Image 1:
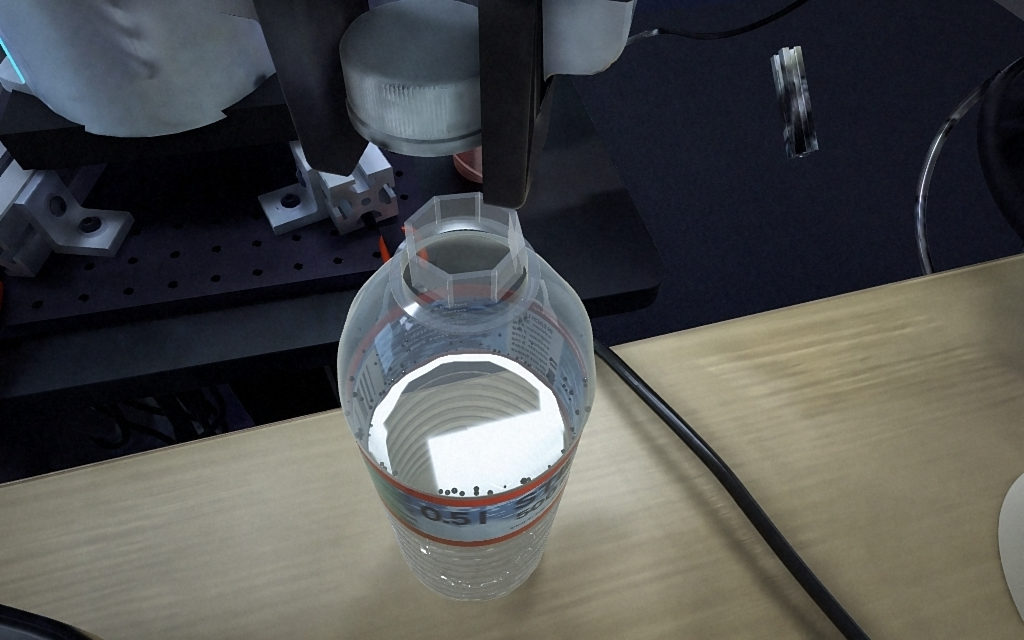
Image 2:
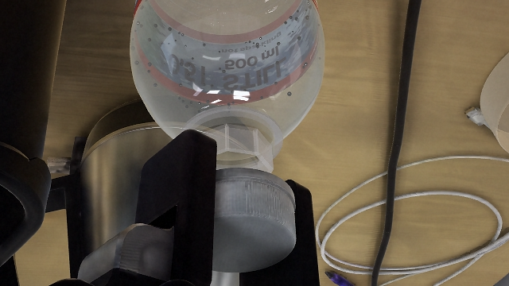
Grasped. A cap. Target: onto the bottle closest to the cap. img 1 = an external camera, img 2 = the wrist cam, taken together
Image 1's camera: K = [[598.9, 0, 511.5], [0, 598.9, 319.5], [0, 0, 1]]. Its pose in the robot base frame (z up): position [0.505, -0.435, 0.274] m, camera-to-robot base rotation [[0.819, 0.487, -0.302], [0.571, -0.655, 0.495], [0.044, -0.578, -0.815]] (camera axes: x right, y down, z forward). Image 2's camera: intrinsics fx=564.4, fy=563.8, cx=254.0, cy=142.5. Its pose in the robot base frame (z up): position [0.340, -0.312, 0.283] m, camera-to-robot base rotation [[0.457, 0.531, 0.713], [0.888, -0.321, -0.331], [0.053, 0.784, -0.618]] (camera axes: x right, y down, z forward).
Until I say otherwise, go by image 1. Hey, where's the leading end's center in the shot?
[431, 104]

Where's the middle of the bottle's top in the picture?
[464, 233]

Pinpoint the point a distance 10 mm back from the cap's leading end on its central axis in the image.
[426, 50]

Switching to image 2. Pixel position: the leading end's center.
[235, 202]

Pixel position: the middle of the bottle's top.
[232, 173]

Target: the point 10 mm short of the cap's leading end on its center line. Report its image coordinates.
[236, 238]

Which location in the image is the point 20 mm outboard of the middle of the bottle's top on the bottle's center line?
[234, 235]

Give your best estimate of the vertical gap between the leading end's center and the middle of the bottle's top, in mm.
18.7 mm

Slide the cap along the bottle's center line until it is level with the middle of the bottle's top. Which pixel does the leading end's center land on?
[233, 142]

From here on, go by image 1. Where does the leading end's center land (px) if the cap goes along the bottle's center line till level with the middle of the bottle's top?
[437, 186]

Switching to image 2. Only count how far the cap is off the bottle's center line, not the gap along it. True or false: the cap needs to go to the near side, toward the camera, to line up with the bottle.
False

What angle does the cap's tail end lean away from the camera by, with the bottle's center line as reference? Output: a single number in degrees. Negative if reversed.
-1

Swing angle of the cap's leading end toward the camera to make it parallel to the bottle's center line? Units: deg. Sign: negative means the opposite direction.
1

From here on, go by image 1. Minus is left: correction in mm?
4.6 mm

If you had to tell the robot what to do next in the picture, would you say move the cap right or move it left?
I'd say move it right.
